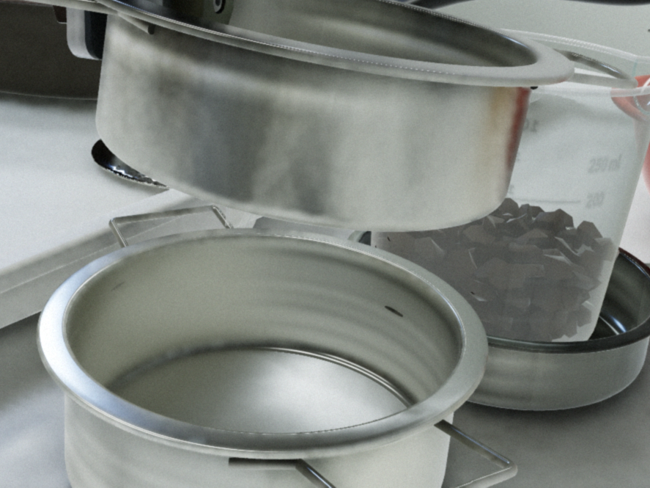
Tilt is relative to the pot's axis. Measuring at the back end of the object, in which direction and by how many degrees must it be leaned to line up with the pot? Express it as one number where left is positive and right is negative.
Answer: +5°

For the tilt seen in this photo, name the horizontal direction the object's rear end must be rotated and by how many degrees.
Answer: Left, 5°

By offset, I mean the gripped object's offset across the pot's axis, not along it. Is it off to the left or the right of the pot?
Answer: right

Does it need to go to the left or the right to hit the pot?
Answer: left

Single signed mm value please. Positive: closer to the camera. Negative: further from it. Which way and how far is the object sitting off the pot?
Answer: 2.9

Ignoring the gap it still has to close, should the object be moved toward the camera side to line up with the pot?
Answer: No
